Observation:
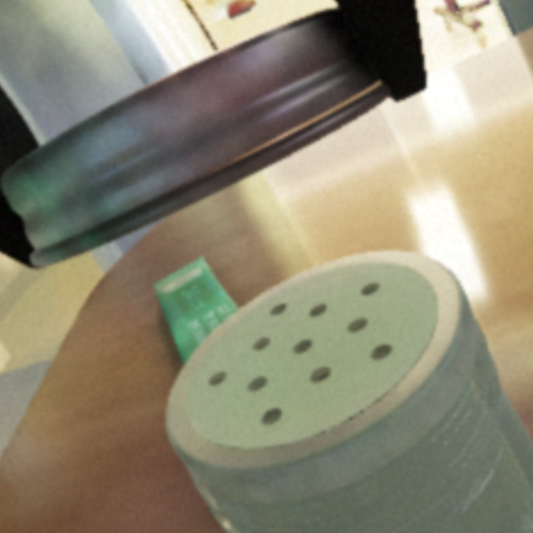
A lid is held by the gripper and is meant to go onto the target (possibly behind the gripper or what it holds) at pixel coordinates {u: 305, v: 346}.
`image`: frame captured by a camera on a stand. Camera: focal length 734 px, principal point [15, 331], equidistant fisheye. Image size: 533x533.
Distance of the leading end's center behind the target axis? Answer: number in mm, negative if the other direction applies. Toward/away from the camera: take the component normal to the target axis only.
4.2
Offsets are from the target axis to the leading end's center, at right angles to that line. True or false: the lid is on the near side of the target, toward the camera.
False
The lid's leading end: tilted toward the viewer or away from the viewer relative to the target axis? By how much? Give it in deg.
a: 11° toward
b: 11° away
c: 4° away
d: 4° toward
a
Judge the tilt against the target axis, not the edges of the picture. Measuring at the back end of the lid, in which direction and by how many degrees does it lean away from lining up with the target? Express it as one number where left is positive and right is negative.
-5°
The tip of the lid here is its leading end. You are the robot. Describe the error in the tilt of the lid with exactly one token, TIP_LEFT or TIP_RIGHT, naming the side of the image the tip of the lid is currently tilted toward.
TIP_LEFT
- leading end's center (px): [215, 176]
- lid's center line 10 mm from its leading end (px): [173, 95]
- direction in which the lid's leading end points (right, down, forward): [0.46, 0.88, 0.13]
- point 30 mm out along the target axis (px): [175, 120]
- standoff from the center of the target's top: 21.7 mm
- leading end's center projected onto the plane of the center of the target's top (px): [300, 329]
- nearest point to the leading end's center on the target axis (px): [216, 187]
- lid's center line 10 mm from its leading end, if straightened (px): [167, 99]
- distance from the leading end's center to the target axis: 4.2 mm
